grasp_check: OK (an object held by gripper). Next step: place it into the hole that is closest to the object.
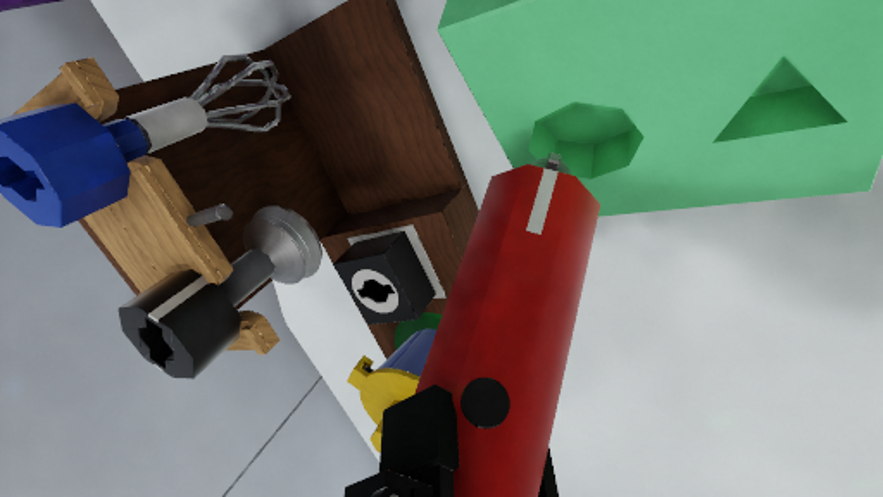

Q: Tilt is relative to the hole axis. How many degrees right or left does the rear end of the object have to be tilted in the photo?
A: 7° right.
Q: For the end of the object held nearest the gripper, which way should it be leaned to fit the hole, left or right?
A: right
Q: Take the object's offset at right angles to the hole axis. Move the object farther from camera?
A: Yes
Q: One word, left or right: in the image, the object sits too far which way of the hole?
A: left
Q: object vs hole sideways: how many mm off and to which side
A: 9.7 mm, left
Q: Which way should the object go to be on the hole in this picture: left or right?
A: right
